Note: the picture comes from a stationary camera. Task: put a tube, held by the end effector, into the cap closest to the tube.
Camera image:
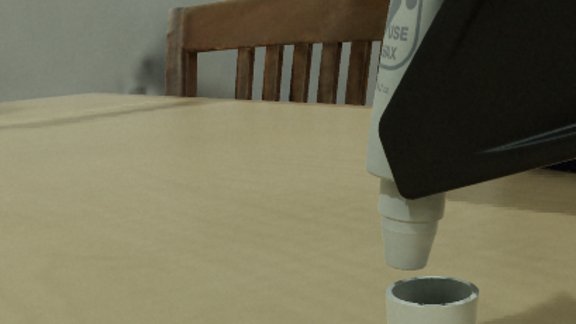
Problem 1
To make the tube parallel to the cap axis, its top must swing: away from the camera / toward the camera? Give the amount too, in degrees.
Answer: away, 2 degrees
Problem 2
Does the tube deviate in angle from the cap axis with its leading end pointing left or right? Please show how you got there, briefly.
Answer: Leading end at (405, 265)
30 mm back along its center line: (424, 78)
If it were straight, that would be at (402, 77)
The difference has a component of 22.2 px right
At about 6.69 px/mm, that's 22.2 / 6.69 = 3.3 mm
Its top leans asin(3.3 / 30) = 6° that way, so its leading end points left
=> left
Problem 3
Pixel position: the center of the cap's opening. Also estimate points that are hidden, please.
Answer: (431, 290)
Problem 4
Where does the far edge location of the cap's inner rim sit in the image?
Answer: (431, 278)
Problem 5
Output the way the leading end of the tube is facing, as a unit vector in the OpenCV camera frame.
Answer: [-0.04, 0.93, 0.36]
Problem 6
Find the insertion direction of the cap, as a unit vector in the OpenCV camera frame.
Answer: [0.06, 0.95, 0.31]
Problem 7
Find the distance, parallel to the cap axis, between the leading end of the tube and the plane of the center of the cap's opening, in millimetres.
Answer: 3.8 mm
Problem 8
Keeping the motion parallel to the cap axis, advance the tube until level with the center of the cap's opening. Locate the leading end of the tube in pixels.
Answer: (405, 287)
